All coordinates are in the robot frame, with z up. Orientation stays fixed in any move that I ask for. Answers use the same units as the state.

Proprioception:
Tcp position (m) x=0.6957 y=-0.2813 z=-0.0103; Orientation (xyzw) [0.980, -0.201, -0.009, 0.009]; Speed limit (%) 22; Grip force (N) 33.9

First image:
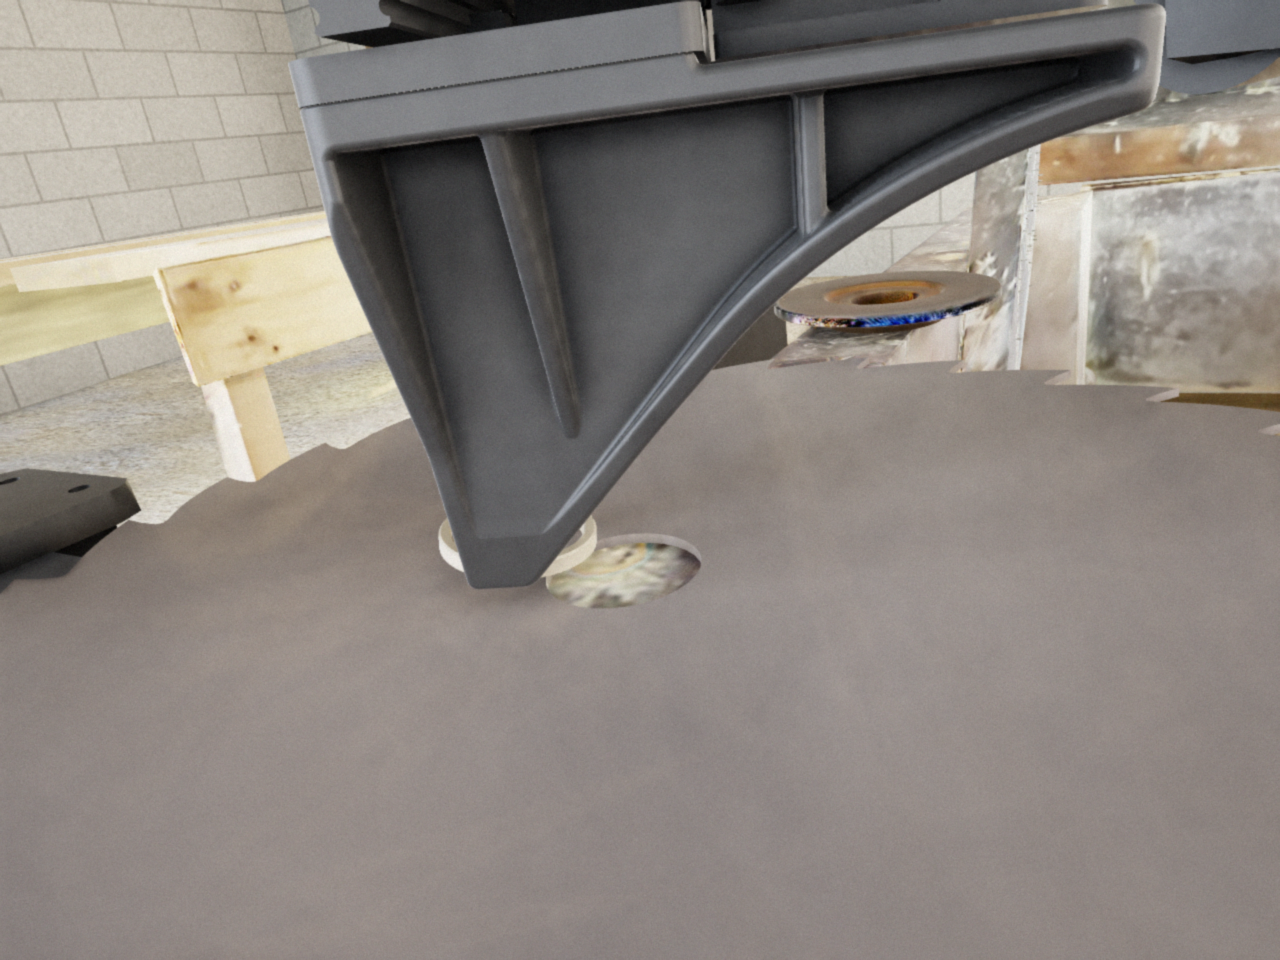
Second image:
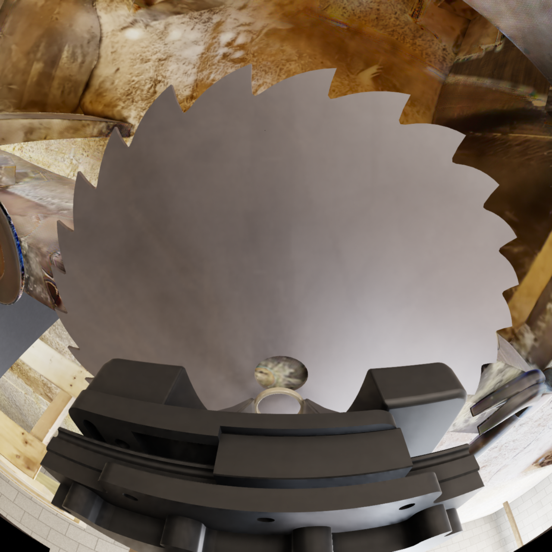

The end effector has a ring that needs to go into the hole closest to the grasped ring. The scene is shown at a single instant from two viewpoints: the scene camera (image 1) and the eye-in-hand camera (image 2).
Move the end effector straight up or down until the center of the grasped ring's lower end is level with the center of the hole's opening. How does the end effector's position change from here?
x=0.0000 y=0.0000 z=-0.0071
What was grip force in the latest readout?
33.9 N
